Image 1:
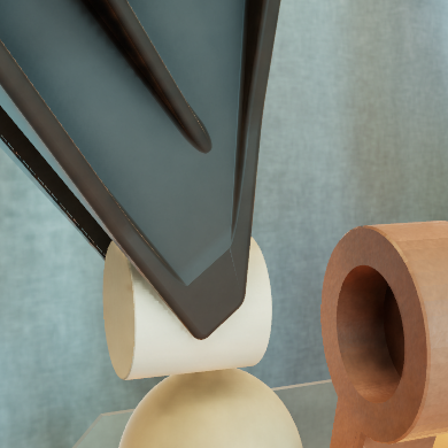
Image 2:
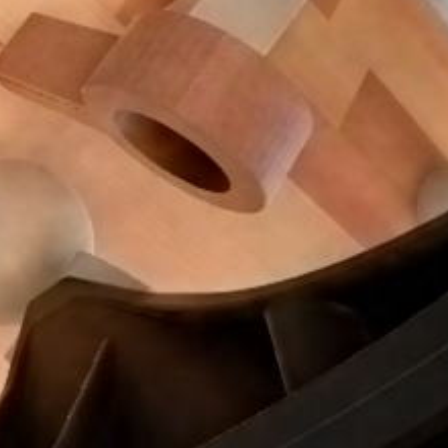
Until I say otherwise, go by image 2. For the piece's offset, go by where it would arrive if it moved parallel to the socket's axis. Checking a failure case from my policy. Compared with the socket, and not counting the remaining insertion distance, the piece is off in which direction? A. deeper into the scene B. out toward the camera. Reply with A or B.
B

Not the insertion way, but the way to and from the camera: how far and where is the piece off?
7.8 mm too close to the camera

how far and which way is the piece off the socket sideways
9.9 mm right

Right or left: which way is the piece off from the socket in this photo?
It's off to the right.
